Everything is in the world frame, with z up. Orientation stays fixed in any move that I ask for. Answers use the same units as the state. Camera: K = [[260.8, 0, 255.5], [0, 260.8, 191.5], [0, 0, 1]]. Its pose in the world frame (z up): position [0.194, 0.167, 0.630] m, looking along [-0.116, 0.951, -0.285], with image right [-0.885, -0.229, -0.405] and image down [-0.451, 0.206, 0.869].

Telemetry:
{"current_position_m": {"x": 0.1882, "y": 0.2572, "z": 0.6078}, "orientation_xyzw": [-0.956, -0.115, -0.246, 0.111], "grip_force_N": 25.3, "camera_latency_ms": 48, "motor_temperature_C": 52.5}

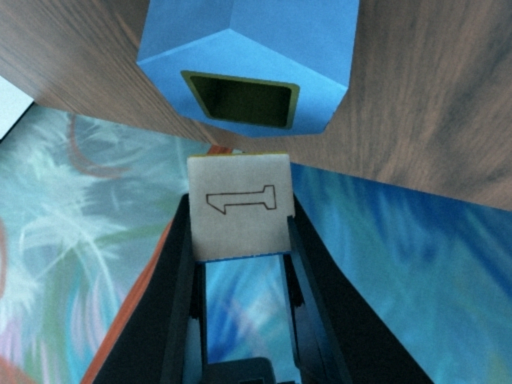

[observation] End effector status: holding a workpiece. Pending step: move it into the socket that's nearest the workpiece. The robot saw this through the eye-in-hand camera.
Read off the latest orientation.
[-0.956, -0.115, -0.246, 0.111]

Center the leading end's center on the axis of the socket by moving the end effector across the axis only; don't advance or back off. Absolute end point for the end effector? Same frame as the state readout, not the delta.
{"x": 0.1883, "y": 0.2563, "z": 0.6080}
